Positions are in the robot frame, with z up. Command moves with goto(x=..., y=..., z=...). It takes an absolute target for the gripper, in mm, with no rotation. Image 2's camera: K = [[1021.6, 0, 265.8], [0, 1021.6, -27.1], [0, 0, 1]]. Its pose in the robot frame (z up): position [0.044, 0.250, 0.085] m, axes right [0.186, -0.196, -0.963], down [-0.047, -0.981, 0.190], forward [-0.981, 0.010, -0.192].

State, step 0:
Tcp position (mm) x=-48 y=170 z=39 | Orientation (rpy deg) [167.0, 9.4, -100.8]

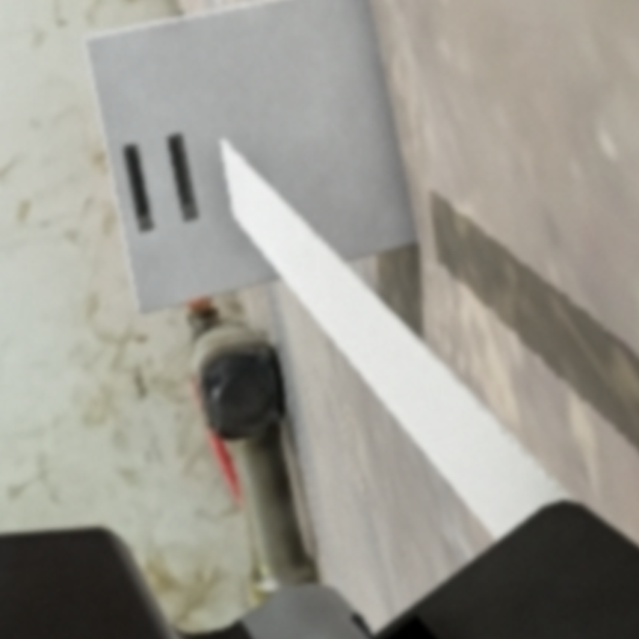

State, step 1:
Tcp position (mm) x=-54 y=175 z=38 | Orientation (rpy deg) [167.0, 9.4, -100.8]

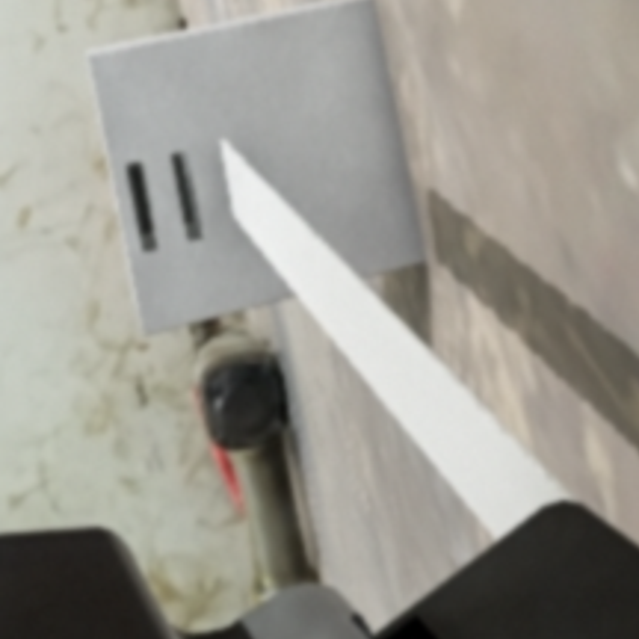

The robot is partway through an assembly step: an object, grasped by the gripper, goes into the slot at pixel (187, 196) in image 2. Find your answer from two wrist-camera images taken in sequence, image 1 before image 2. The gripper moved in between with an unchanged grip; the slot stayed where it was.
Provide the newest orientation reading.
[167.0, 9.4, -100.8]
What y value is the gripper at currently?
175 mm
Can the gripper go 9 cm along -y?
goto(x=-54, y=85, z=38)
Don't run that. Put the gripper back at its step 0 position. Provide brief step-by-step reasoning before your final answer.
Now at x=-54 y=175 z=38
Move by x=6 y=-5 z=1
x: -54 + 6 = -48
y: 175 - 5 = 170
z: 38 + 1 = 39
=> goto(x=-48, y=170, z=39)
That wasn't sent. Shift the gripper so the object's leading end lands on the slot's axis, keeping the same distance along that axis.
goto(x=-54, y=169, z=48)
